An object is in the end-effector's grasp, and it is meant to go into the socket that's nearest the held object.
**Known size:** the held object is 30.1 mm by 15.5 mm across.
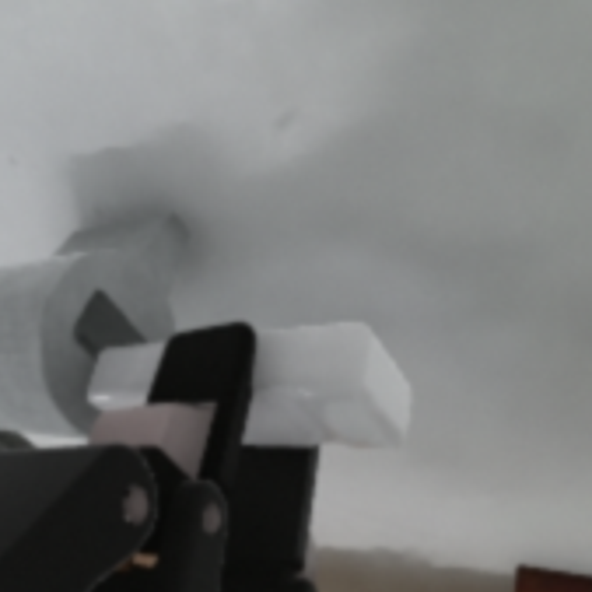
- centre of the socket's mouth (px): (117,345)
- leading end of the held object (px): (125,397)
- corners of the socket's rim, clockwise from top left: (98,284), (159,355), (136,402), (68,333)
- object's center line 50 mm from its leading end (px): (295,391)
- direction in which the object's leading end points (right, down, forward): [-0.81, 0.09, 0.59]
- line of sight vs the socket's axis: 45.5°
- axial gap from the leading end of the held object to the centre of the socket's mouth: 3.3 mm
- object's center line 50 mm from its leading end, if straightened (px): (294,406)

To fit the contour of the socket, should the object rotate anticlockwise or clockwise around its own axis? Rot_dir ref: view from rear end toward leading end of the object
clockwise

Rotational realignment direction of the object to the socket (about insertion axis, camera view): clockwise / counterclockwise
clockwise

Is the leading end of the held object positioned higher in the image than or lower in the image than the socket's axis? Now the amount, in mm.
lower, 13.8 mm

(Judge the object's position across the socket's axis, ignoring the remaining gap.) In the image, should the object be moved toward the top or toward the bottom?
Top

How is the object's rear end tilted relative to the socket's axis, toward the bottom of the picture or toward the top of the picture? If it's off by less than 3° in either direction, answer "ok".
up

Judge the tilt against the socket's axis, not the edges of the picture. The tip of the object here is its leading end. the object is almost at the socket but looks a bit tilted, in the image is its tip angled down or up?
its tip is angled down.

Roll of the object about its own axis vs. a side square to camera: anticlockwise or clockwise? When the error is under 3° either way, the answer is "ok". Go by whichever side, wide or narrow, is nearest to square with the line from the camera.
clockwise

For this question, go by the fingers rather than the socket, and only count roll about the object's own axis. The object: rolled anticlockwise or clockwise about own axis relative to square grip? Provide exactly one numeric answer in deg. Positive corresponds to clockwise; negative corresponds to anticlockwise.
-9.0
